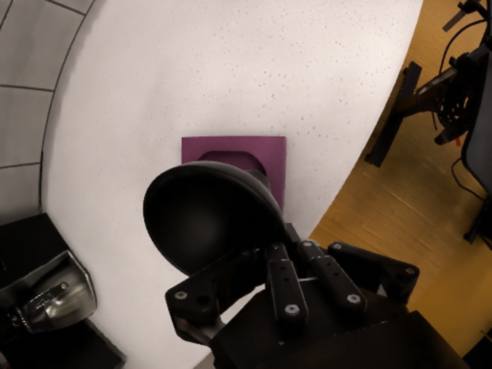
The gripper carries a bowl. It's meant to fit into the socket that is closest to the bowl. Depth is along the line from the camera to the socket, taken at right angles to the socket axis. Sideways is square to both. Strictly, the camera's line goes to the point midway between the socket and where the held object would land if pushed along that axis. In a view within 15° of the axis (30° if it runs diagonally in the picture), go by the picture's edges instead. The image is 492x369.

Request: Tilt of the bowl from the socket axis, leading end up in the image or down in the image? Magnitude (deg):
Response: 16 degrees up
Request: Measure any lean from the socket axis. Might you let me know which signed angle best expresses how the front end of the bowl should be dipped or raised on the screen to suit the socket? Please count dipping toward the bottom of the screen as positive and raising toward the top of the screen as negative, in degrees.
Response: +16°
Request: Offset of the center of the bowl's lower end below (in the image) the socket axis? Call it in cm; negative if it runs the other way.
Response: 1.1
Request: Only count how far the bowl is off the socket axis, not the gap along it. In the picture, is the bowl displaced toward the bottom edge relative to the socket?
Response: Yes
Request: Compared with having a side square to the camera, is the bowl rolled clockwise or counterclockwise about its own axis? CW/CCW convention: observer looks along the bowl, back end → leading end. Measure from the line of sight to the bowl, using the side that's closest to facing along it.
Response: counterclockwise
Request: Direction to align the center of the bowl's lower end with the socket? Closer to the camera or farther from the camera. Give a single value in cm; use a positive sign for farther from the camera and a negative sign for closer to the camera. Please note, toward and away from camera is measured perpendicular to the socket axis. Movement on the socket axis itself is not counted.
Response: 0.5
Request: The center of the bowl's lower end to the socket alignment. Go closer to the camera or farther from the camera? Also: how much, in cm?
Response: 0.5 cm farther
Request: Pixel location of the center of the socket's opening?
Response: [226, 190]
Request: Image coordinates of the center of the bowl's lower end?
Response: [231, 200]
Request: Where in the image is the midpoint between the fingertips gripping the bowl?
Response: [278, 234]
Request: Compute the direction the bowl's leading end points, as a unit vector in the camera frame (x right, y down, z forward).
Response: [0.25, -0.43, 0.87]
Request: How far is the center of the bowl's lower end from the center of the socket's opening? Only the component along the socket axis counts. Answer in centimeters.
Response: Unclear at this size: probably 0.1 to 2.5 cm. A closer look would settle it.
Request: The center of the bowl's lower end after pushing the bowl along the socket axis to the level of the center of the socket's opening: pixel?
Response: [235, 198]
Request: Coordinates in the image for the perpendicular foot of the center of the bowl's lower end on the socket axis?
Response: [222, 192]
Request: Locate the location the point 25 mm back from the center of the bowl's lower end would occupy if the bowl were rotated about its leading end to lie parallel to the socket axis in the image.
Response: [221, 206]
